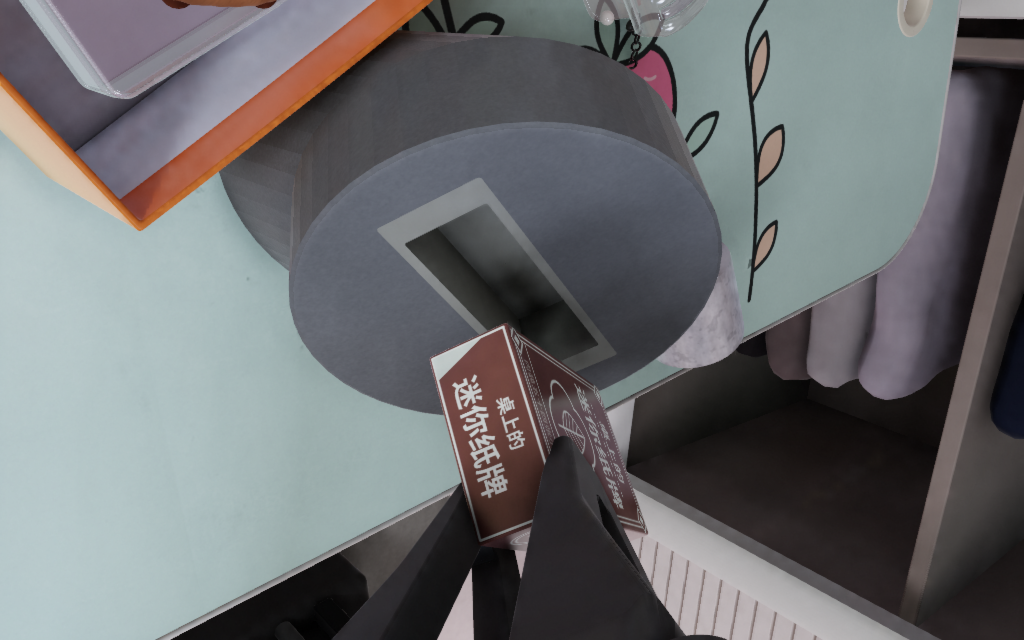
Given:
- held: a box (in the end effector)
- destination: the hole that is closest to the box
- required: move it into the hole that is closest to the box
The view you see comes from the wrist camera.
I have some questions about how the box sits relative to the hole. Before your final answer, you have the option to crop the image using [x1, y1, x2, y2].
[360, 130, 790, 560]
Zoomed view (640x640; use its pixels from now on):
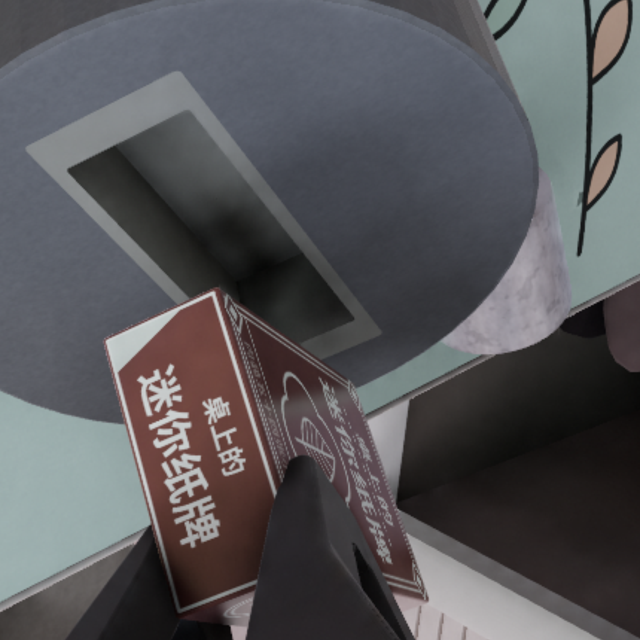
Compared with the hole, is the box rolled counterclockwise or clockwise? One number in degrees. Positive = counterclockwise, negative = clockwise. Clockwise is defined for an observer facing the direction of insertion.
-1
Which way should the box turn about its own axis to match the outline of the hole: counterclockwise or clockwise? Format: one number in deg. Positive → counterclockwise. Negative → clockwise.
1
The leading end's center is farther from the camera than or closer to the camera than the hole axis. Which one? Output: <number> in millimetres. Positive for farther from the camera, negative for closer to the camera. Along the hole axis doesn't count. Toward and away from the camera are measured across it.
3
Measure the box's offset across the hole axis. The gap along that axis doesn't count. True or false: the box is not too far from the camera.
False
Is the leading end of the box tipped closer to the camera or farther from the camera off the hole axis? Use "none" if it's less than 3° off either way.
Closer
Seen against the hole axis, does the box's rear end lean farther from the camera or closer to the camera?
Farther
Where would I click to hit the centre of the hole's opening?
(224, 251)
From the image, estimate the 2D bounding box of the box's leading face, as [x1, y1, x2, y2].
[100, 284, 354, 420]
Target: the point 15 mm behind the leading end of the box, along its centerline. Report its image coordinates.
(269, 448)
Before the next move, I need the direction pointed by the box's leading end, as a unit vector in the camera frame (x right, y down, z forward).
[-0.27, -0.87, 0.41]
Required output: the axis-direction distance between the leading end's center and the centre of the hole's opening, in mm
21
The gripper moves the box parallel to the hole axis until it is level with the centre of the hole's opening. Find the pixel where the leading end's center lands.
(224, 263)
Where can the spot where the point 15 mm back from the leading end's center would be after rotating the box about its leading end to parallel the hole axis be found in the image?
(256, 440)
